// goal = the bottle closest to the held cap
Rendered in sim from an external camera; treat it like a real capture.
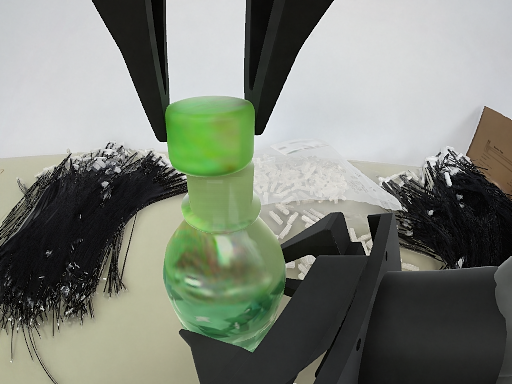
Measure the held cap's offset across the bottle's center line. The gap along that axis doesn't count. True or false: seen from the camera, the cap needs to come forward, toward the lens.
True
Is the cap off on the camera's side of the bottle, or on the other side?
the other side
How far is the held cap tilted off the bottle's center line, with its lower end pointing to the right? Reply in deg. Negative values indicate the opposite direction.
+1
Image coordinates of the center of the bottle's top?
x=219, y=164
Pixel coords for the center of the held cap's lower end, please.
x=211, y=155
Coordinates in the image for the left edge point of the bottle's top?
x=185, y=165
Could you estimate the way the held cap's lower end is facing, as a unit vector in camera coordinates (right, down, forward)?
[-0.05, 0.82, 0.57]
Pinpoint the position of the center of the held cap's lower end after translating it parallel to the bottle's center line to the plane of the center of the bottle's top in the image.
x=211, y=160
